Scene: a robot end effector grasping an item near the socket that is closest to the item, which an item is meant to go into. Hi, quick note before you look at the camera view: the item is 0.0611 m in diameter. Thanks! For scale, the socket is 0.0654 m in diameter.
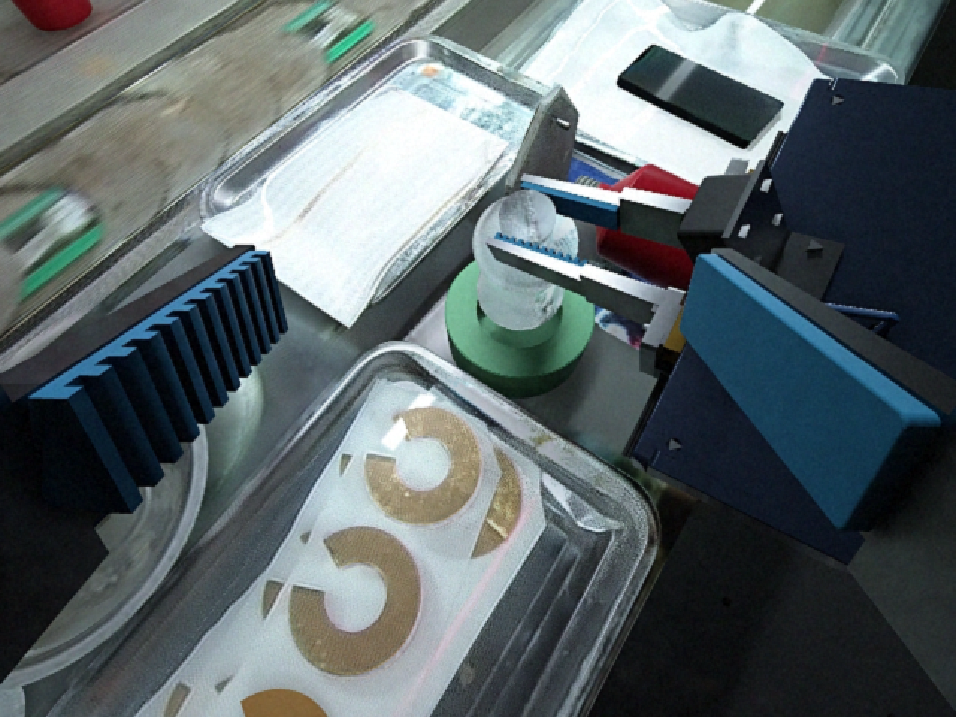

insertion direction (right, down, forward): [0.02, 0.42, 0.91]
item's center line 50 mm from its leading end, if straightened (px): [525, 241]
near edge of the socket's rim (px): [514, 347]
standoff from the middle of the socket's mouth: 27.2 mm
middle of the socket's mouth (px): [519, 308]
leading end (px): [520, 287]
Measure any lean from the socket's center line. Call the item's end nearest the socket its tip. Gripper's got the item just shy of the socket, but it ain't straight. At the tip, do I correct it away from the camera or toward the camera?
Toward
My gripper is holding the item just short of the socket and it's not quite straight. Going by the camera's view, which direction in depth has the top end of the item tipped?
Toward the camera
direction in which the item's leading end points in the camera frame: [0.06, 0.15, 0.99]
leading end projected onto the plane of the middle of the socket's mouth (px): [517, 307]
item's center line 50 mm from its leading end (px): [522, 262]
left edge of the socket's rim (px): [476, 303]
